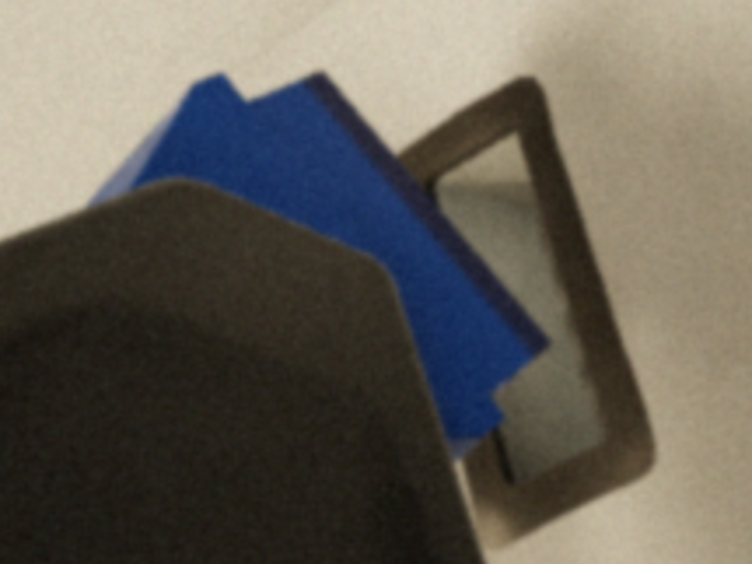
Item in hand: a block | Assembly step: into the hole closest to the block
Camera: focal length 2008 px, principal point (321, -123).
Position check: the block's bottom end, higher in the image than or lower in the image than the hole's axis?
higher
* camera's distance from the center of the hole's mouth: 11.8 cm
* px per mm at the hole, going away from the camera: 13.8
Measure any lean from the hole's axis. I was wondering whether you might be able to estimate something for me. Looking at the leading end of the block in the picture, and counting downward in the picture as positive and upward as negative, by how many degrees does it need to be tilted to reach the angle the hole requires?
+23°
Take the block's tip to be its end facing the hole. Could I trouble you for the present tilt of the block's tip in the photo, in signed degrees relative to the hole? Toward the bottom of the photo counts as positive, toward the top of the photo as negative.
-23°
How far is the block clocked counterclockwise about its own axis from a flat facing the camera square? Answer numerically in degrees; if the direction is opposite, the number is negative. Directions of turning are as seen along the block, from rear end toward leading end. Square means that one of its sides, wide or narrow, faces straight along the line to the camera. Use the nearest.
11
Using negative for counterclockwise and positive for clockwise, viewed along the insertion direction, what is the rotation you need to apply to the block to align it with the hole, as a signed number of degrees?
+11°
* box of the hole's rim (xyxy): [422, 122, 610, 491]
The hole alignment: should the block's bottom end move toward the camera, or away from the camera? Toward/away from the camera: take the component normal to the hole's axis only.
away
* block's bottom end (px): (397, 240)
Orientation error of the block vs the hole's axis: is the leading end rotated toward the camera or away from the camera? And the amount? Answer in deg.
away, 16 degrees
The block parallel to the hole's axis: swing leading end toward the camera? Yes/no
yes
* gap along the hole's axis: 12.7 mm
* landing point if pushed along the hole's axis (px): (543, 277)
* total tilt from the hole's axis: 28 degrees
